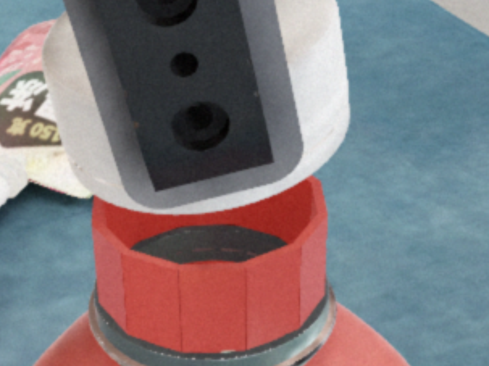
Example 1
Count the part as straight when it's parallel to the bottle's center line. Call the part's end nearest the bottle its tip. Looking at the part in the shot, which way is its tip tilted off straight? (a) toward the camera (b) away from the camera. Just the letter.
b

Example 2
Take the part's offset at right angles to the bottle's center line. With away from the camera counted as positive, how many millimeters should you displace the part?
-1.6 mm

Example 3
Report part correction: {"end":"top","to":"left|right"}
{"end":"top","to":"right"}
